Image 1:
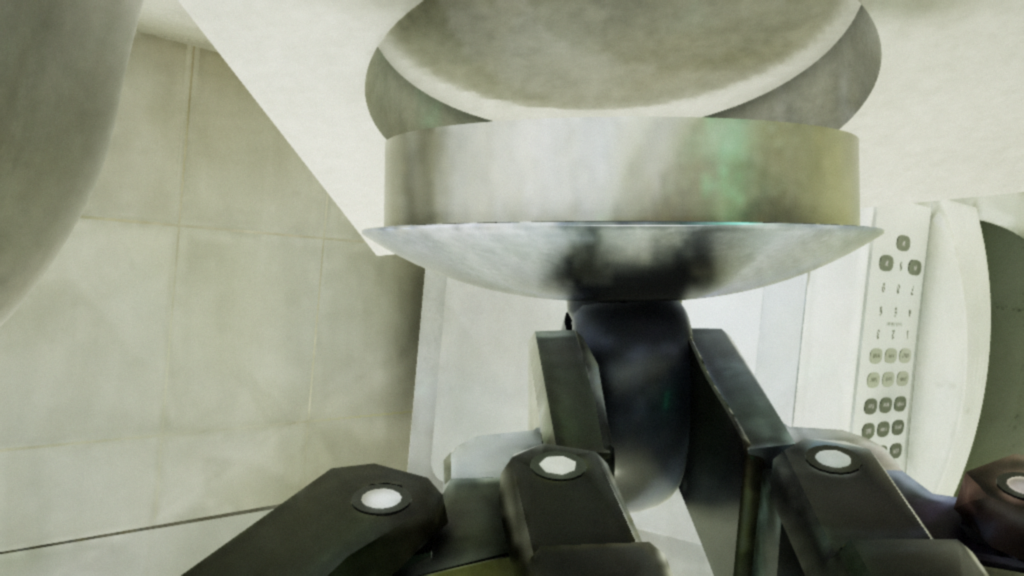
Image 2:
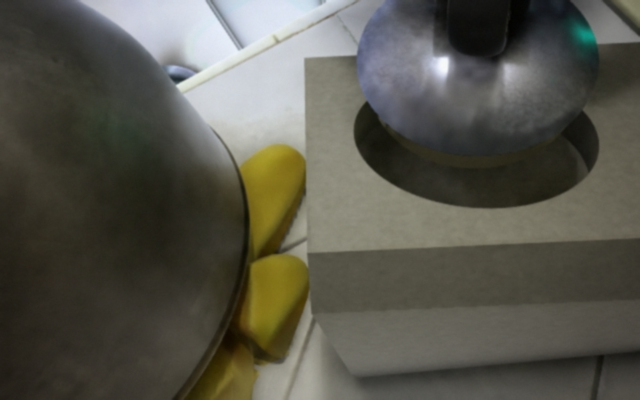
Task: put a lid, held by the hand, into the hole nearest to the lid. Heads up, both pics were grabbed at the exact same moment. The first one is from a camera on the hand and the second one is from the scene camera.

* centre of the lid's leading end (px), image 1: [618, 145]
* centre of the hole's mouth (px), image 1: [619, 97]
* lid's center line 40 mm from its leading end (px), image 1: [617, 420]
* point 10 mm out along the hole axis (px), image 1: [623, 154]
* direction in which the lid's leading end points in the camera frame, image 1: [0.00, -1.00, -0.01]
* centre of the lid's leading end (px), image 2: [472, 79]
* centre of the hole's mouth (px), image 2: [473, 129]
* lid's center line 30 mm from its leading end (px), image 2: [478, 16]
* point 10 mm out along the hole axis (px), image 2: [476, 104]
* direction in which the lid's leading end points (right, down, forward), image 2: [0.12, 0.47, 0.87]
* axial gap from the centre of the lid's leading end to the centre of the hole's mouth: 13.3 mm
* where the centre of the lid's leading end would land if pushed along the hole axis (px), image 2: [468, 114]
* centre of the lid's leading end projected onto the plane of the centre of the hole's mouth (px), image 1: [612, 66]
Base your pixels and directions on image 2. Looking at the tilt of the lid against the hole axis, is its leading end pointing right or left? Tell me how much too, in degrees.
0°
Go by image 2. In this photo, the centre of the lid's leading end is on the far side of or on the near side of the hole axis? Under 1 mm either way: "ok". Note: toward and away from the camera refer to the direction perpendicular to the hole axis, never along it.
far side
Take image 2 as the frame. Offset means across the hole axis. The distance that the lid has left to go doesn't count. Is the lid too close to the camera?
No.
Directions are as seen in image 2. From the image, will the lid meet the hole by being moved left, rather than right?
No
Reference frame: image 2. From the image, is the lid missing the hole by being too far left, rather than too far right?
Yes
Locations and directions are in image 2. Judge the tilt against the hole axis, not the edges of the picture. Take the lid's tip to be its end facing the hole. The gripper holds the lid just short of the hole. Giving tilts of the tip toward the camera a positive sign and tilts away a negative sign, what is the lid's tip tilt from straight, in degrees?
-22°
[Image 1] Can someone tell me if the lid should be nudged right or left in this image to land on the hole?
It should be nudged right.
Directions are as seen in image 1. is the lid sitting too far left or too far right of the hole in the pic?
too far left
